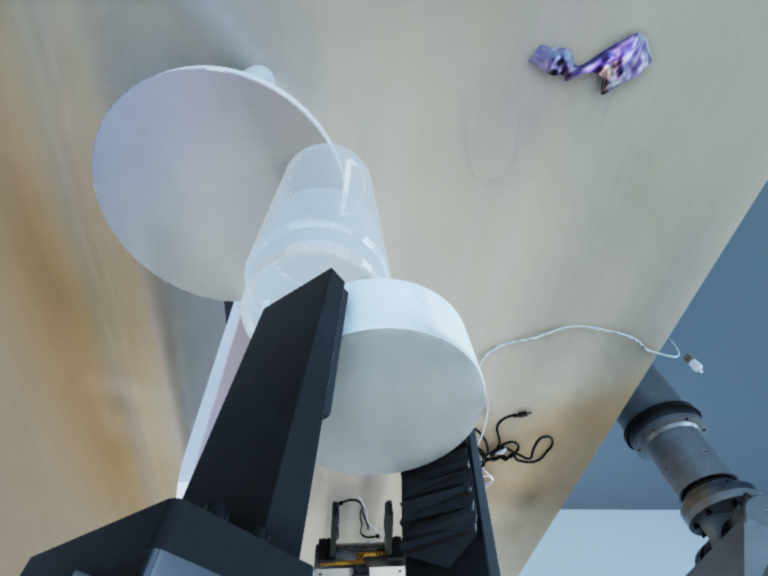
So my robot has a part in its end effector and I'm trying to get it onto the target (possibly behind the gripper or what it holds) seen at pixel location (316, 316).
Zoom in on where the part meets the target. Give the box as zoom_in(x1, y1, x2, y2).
zoom_in(150, 60, 570, 480)
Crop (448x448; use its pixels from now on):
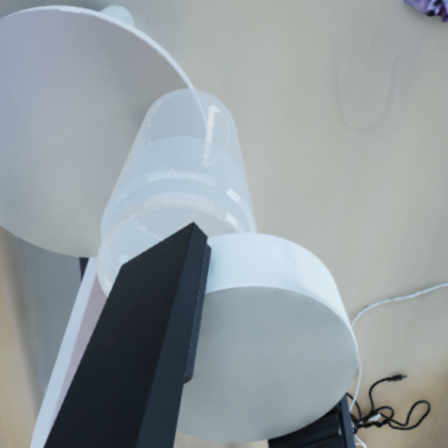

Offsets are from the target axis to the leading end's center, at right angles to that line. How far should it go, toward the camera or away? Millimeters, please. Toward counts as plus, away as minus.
-5.9 mm

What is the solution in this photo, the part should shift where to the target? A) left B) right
A

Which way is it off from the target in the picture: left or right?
Right
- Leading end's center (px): (240, 316)
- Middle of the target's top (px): (177, 273)
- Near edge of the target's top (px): (174, 203)
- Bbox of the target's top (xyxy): [96, 204, 255, 330]
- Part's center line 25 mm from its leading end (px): (246, 371)
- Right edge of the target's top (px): (256, 273)
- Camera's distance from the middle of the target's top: 19.2 cm
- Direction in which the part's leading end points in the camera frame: [-0.08, -0.54, 0.84]
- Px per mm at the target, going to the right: 2.5
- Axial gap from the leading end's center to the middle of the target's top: 32.8 mm
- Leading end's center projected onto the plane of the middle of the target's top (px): (236, 261)
